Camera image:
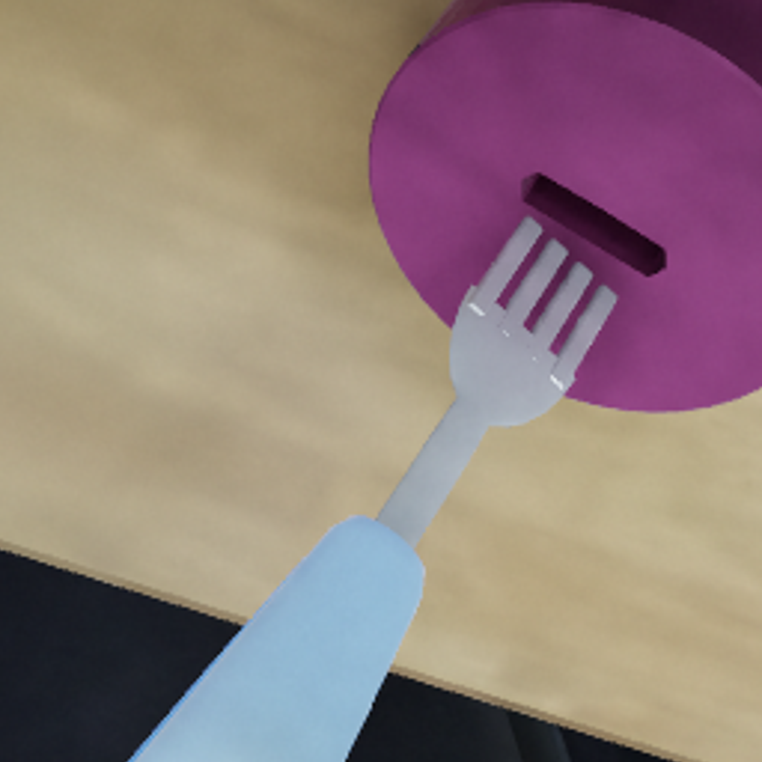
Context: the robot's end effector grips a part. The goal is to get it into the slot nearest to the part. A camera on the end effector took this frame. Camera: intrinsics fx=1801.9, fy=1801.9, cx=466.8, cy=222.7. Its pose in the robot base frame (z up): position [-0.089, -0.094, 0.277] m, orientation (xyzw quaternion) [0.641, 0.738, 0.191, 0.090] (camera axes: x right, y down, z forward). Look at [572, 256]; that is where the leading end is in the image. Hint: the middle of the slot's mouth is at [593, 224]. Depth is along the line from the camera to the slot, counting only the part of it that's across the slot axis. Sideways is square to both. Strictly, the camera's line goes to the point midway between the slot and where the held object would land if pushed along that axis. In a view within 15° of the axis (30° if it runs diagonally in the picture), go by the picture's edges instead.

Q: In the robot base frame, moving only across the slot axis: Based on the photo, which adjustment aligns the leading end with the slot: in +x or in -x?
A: -x

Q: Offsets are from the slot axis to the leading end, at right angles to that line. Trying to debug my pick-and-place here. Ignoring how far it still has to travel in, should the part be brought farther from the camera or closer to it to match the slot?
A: Closer

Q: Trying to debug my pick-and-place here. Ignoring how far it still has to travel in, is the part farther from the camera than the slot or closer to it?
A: Farther

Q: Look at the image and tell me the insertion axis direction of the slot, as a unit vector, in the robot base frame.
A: [-0.30, 0.42, -0.86]

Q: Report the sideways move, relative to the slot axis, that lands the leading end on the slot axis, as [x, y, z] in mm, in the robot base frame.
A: [-4.6, 1.0, 2.1]

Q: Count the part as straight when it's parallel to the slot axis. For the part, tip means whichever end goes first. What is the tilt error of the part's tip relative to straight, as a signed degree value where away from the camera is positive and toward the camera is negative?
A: -5°

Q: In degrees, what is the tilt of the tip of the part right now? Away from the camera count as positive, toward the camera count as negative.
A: -5°

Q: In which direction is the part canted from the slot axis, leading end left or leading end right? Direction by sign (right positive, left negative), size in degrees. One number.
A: +2

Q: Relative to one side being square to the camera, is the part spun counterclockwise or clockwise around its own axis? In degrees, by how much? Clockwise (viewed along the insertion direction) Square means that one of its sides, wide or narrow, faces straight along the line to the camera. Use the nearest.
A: clockwise, 14 degrees
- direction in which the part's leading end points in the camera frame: [0.43, -0.60, 0.67]
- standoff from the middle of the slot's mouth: 2 mm
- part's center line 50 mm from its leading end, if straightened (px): [435, 500]
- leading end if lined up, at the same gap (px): [587, 233]
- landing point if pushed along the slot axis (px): [577, 247]
